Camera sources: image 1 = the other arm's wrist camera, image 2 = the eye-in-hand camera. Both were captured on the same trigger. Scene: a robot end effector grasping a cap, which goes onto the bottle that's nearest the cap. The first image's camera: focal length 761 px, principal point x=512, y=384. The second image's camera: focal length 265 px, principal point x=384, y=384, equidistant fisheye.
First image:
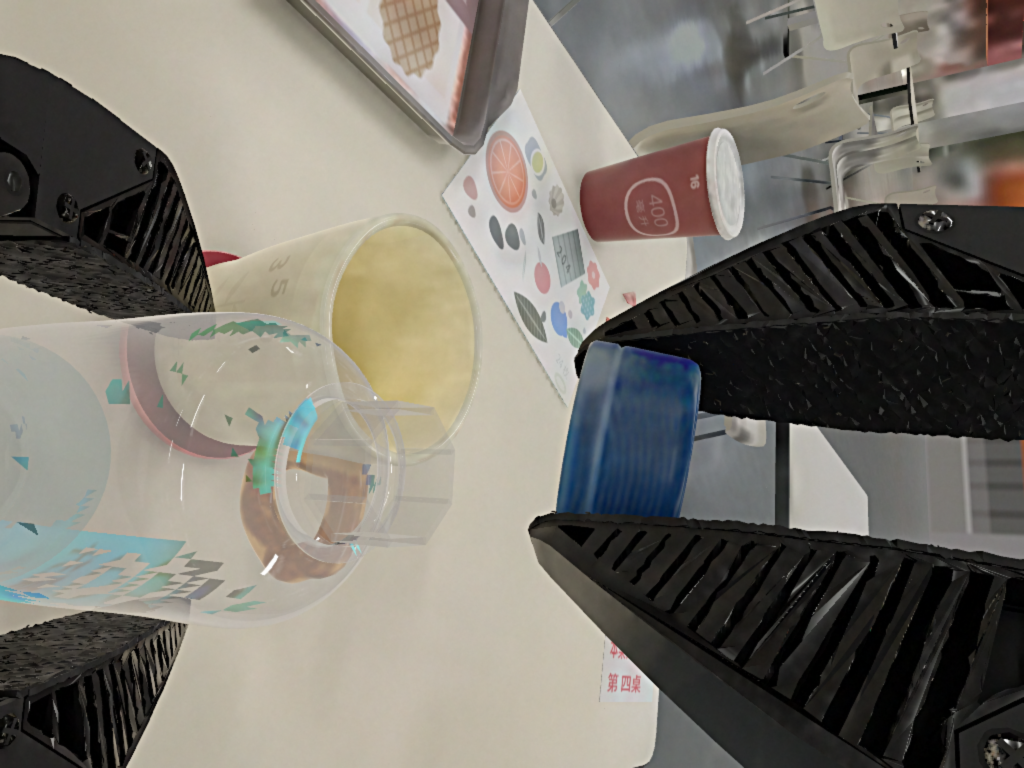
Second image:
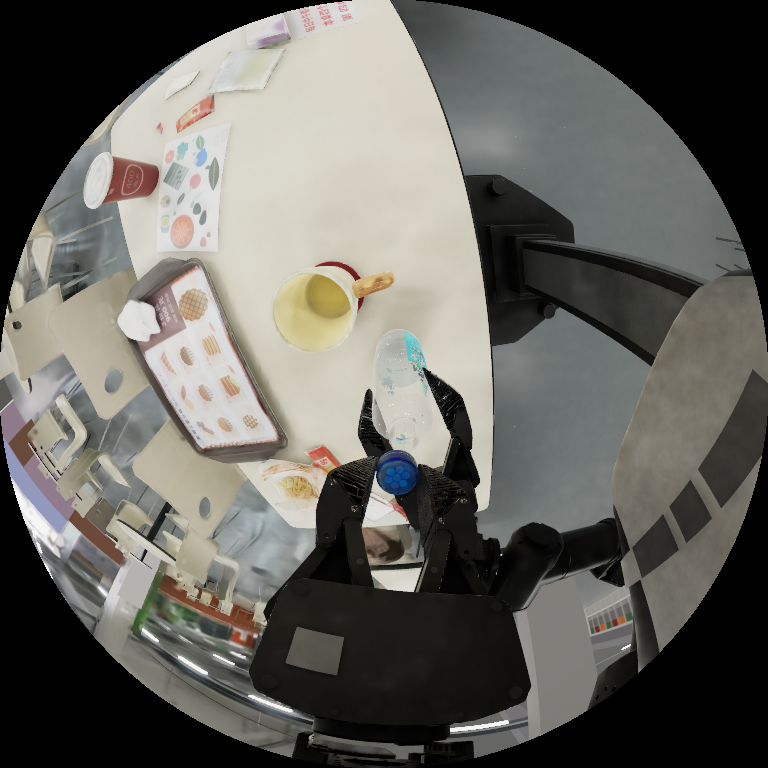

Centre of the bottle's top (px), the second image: x=404, y=442
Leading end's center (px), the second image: x=397, y=468
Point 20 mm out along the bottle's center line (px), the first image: x=512, y=477
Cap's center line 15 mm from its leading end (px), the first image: x=673, y=458
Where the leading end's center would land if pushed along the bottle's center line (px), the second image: x=396, y=442
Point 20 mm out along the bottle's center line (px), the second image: x=405, y=459
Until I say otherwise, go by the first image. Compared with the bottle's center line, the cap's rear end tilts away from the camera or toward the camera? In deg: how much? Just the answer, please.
Away, 23°
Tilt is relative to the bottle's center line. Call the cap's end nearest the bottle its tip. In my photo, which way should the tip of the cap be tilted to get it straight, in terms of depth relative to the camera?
Away from the camera
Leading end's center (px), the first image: x=574, y=439
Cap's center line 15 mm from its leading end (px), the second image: x=397, y=476
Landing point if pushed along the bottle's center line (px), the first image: x=424, y=439
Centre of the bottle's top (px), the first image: x=412, y=474
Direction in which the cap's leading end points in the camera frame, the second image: [0.04, -0.11, 0.99]
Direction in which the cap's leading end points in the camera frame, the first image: [-0.97, -0.17, 0.17]
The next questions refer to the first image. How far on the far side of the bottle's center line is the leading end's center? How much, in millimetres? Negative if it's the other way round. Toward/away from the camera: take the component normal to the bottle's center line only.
3.1
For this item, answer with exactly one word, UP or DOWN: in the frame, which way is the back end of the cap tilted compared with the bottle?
DOWN
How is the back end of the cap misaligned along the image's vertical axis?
Tilted down
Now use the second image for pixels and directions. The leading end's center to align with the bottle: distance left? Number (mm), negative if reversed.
-6.7
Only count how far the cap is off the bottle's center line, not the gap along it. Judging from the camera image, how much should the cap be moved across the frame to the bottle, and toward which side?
6.7 mm toward the right
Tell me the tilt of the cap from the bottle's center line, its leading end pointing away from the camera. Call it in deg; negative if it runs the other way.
25
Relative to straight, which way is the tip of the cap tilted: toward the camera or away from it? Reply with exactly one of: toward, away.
away
